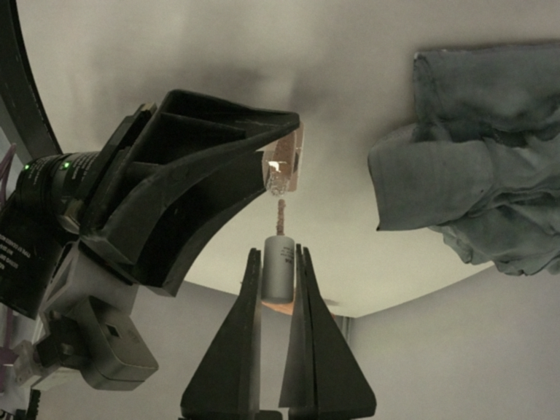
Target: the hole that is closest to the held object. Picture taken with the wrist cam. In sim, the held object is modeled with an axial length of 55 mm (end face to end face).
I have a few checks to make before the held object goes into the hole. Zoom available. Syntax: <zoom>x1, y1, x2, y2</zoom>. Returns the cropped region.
<zoom>240, 150, 340, 250</zoom>
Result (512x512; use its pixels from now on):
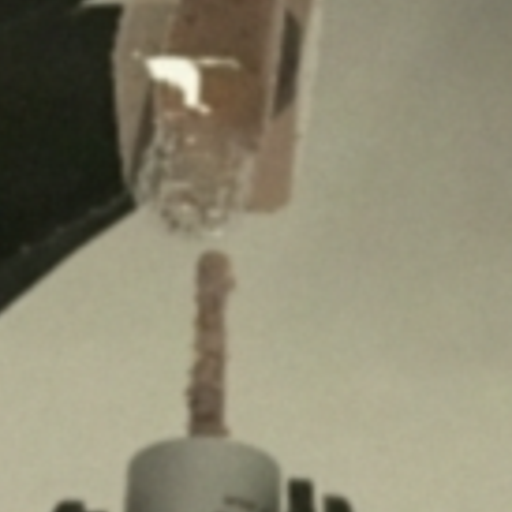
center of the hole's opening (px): (188,216)
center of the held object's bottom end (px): (215,253)
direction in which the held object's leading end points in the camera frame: [0.04, -0.84, 0.55]
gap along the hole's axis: 1 mm
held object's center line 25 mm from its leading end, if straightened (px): (177,466)
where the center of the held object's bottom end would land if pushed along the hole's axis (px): (217,243)
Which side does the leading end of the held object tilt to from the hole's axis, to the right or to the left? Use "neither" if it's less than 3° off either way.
left
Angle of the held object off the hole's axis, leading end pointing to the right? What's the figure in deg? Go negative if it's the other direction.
-6.0
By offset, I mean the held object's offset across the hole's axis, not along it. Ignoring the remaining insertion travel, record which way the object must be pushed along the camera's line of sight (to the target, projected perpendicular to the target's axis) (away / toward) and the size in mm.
Toward, 4 mm
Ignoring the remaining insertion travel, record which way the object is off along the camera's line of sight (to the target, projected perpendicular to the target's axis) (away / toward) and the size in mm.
Away, 4 mm
